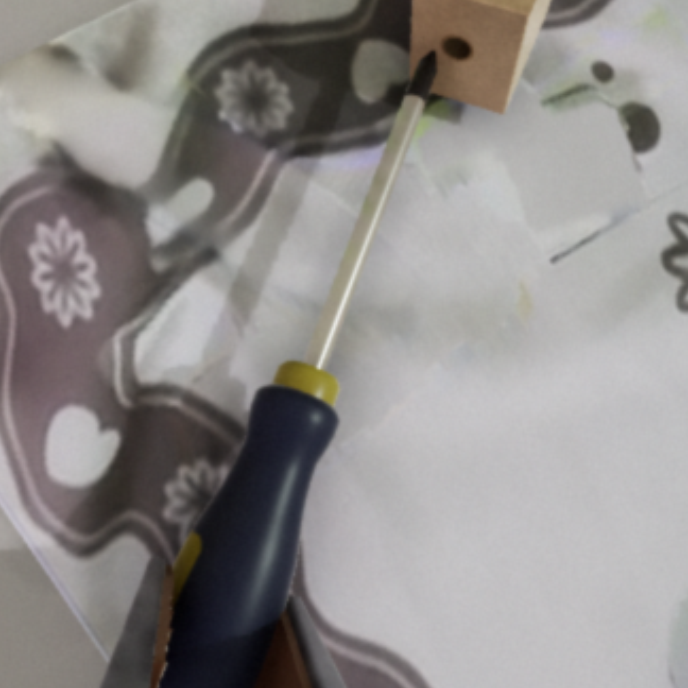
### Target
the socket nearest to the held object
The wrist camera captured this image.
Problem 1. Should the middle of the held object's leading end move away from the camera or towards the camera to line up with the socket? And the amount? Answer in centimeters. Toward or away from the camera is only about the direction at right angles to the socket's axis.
Towards, 0.3 cm

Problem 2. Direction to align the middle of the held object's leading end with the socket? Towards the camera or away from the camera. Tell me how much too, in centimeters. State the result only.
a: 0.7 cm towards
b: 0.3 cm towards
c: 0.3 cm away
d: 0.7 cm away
b

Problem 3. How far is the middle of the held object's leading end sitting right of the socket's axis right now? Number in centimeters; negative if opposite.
-0.6

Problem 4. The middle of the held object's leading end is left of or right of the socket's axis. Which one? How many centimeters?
Left, 0.6 cm

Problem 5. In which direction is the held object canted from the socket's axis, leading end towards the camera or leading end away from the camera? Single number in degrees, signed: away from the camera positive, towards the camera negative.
1

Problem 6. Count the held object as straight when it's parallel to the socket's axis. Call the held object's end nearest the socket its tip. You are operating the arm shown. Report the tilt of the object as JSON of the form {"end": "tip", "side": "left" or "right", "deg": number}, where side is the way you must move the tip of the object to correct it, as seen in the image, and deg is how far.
{"end": "tip", "side": "right", "deg": 3}

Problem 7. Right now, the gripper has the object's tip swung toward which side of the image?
Left
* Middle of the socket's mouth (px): [457, 48]
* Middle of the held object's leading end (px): [433, 52]
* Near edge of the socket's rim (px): [461, 39]
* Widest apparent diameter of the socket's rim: 28 px
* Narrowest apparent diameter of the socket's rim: 20 px
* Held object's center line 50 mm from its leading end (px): [375, 204]
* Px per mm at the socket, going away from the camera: 2.5
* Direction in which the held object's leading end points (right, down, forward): [0.35, -0.92, 0.19]
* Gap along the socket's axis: 0.2 cm
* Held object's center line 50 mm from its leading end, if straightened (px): [365, 202]
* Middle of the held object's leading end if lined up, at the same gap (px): [454, 54]
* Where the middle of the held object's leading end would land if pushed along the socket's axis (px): [436, 46]
